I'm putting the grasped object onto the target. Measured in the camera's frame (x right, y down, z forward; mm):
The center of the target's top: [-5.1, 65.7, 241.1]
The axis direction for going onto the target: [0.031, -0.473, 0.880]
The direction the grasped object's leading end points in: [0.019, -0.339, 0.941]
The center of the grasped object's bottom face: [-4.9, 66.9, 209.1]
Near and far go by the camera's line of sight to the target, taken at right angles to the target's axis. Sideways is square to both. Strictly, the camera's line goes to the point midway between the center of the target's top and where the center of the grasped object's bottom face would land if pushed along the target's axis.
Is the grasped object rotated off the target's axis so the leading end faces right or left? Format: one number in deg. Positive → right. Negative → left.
0
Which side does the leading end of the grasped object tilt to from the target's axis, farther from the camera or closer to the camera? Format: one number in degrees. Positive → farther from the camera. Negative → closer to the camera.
8
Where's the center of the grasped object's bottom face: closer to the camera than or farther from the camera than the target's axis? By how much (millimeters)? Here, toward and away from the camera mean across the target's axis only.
Closer, 14.1 mm
